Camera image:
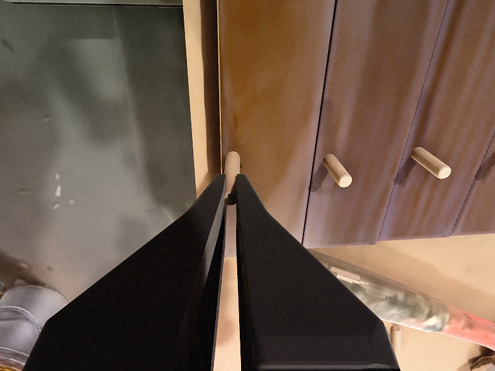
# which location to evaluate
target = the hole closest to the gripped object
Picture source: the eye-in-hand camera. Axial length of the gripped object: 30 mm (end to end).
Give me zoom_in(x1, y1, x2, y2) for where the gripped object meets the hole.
zoom_in(180, 100, 280, 200)
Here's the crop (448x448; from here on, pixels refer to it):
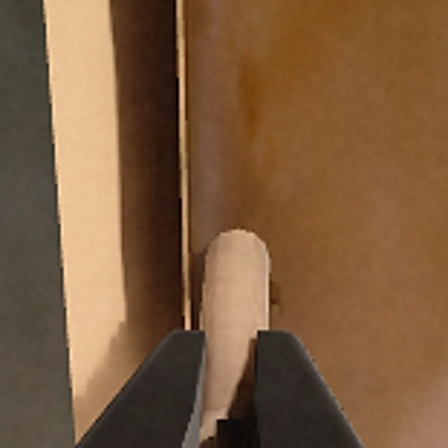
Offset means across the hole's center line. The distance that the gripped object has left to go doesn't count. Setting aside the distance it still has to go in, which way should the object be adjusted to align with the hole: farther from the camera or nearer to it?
Farther
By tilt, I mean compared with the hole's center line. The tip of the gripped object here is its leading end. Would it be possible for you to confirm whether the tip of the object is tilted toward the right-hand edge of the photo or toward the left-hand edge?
It is tilted toward the right-hand edge.
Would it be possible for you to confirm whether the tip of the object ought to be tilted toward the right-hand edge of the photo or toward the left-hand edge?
It ought to be tilted toward the left-hand edge.
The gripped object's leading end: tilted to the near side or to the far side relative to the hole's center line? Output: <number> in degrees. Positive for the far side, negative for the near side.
-2
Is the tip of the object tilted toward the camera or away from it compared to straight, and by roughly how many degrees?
Toward the camera, 2°
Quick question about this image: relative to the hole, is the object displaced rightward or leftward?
It's displaced leftward.
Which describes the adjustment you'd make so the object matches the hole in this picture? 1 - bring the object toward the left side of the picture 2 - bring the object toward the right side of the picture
2
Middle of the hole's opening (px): x=256, y=302
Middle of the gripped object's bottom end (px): x=238, y=253
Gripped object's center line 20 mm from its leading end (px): x=231, y=371
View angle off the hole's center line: 27°
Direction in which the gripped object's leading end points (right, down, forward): [-0.01, -0.54, 0.84]
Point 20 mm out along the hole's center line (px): x=275, y=412
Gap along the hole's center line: 2.9 mm
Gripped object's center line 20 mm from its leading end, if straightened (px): x=254, y=361
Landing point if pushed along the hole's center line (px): x=236, y=240
